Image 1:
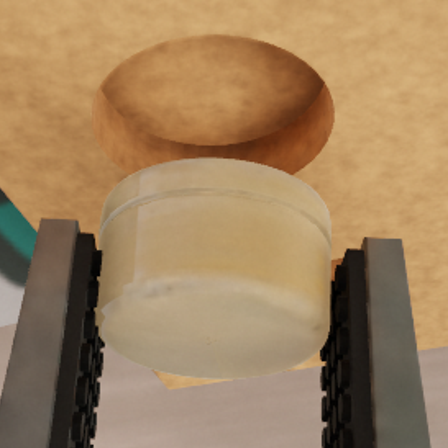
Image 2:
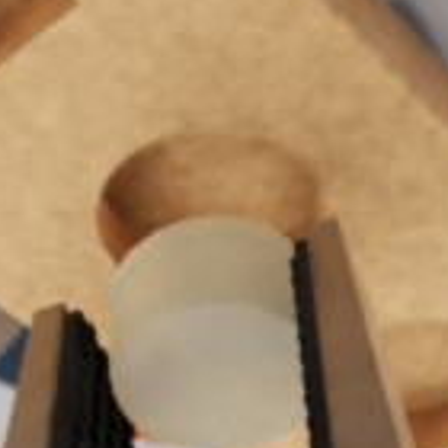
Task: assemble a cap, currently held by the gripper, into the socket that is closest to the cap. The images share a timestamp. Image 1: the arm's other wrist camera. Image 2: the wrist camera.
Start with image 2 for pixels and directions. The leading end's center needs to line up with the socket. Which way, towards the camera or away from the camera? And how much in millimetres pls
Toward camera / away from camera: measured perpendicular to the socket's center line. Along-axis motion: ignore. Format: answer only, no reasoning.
towards, 0.1 mm
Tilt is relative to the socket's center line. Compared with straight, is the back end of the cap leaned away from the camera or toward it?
Toward the camera
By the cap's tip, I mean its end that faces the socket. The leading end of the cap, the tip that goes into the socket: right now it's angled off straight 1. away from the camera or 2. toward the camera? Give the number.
1
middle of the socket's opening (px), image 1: (212, 122)
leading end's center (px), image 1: (215, 218)
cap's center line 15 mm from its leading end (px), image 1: (211, 324)
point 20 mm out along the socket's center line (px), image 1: (214, 237)
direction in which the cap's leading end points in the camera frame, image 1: [0.05, -0.81, 0.59]
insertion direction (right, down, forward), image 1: [0.00, -0.75, 0.66]
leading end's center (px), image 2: (214, 300)
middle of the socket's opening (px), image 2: (213, 218)
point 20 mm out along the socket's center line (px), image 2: (216, 315)
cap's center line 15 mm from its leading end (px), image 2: (218, 371)
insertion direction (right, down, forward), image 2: [-0.04, -0.68, 0.73]
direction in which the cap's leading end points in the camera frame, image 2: [-0.05, -0.60, 0.80]
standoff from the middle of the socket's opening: 16.9 mm
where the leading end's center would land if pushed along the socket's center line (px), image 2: (211, 219)
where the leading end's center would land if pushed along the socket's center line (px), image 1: (214, 122)
